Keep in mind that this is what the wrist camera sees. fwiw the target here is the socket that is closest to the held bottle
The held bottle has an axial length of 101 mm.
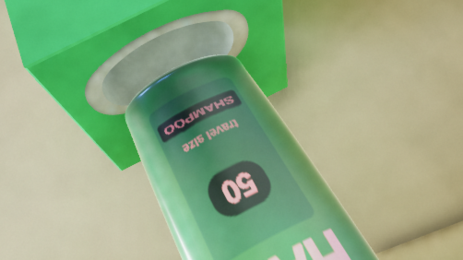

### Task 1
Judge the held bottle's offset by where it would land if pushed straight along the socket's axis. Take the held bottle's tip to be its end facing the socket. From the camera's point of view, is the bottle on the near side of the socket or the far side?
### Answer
The far side.
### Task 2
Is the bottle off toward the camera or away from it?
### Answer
away
